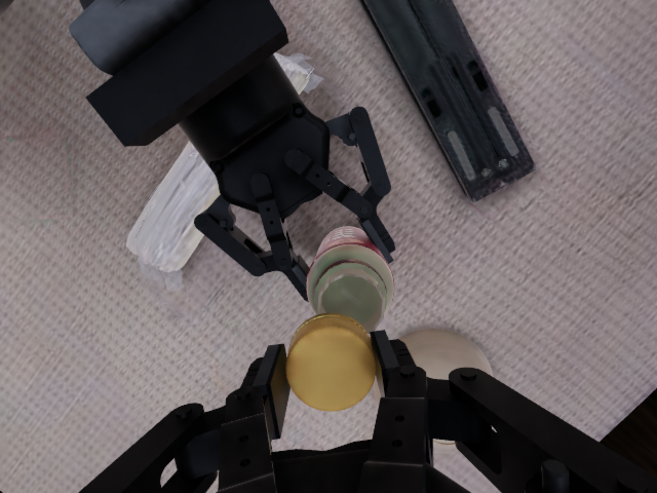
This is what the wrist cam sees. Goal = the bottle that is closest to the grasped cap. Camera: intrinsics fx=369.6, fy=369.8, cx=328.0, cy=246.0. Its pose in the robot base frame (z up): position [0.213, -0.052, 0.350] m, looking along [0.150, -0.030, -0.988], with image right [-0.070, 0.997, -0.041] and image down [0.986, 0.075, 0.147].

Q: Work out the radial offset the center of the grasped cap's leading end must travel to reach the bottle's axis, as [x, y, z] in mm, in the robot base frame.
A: [-19.8, 8.3, 0.0]

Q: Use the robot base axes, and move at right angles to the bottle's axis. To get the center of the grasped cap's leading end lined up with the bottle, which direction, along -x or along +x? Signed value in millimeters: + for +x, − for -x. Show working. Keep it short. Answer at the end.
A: Move right ≈ 9.5 mm, along [-0.06, 1.00, 0.00]
Move farther from the camera ≈ -19.3 mm, along [1.00, 0.06, 0.00]
x: 9.5 × -0.06 + -19.3 × 1.0 = -19.9 mm
Answer: -19.9

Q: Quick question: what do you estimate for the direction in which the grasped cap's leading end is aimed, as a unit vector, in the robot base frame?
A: [0.01, -0.03, -1.00]

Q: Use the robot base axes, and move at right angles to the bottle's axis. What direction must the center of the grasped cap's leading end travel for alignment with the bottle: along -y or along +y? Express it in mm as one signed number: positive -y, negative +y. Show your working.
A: Move right ≈ 9.5 mm, along [-0.06, 1.00, 0.00]
Move farther from the camera ≈ -19.3 mm, along [1.00, 0.06, 0.00]
y: 9.5 × 1.0 + -19.3 × 0.06 = 8.3 mm
Answer: -8.3

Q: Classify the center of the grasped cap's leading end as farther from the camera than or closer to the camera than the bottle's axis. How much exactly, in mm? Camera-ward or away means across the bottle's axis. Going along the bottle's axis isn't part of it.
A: 19.3 mm farther

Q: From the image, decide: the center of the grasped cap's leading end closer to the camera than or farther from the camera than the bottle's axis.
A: farther

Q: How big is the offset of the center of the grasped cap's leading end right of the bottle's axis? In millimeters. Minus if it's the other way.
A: -9.5
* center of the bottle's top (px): [351, 306]
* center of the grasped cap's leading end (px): [330, 353]
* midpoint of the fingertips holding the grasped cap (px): [329, 362]
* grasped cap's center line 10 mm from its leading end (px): [330, 362]
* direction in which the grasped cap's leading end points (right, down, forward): [0.01, -0.14, 0.99]
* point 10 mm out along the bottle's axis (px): [351, 313]
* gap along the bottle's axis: 11.3 mm
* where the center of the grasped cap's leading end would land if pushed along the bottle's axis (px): [331, 343]
